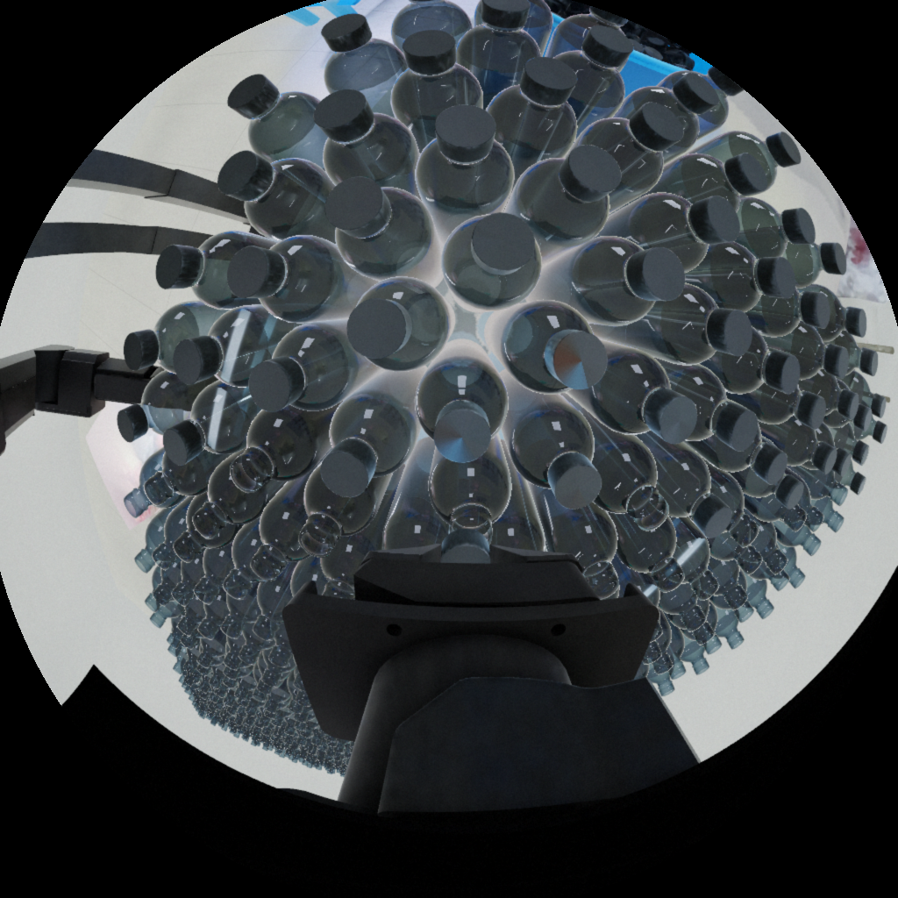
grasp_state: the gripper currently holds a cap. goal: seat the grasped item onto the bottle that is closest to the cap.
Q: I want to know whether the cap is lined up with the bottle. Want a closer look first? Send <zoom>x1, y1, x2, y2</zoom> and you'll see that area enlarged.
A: <zoom>400, 520, 500, 620</zoom>
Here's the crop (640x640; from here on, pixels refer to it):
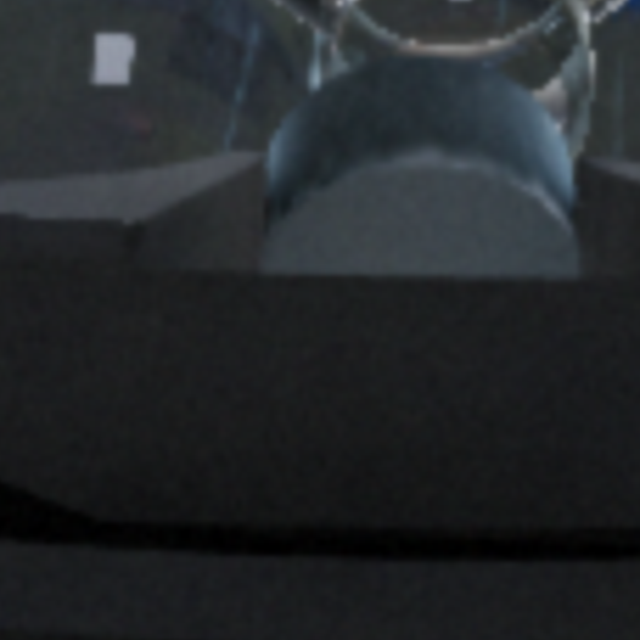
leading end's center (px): (417, 184)
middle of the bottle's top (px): (459, 116)
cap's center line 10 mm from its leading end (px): (419, 248)
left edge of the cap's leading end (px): (264, 187)
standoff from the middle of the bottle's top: 5 mm
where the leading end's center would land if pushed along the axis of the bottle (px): (417, 149)

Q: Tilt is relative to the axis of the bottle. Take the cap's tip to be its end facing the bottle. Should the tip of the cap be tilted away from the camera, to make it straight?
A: No

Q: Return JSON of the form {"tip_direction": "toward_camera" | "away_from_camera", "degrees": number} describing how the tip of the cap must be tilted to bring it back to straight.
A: {"tip_direction": "toward_camera", "degrees": 7}

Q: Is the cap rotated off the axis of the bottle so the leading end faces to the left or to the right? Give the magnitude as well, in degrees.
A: left, 1°

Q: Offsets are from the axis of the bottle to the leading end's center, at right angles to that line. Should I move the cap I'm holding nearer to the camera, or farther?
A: I should move it nearer.

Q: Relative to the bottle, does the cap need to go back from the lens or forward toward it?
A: Forward toward the lens, 4 mm.

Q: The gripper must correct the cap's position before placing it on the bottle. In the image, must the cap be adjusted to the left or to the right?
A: To the right
